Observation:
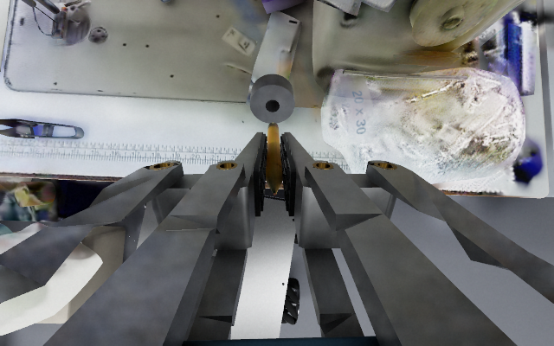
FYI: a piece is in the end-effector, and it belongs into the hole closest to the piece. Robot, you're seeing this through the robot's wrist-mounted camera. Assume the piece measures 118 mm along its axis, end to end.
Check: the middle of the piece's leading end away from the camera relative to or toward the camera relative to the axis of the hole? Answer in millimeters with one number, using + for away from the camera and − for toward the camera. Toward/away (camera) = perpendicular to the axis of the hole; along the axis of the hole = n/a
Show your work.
Leading end at [273, 127], hole at [272, 106]
Gap along the axis ≈ 23.8 mm
Pushed straight in, it lands at [272, 113]
Its miss has a component of 6.9 px away from the camera
Scale that way ≈ 0.76 px/mm
Offset = 6.9 / 0.76 = 9.1 mm
Answer: 9.1
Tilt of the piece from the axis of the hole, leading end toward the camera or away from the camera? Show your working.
If it were straight, the piece would be seen about 42° from end-on
It's seen about 16° from end-on
Its rear end leans 42 - 16 = 26° toward the camera, so its leading end points away from the camera
Answer: Away
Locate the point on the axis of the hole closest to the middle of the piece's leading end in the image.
[272, 120]
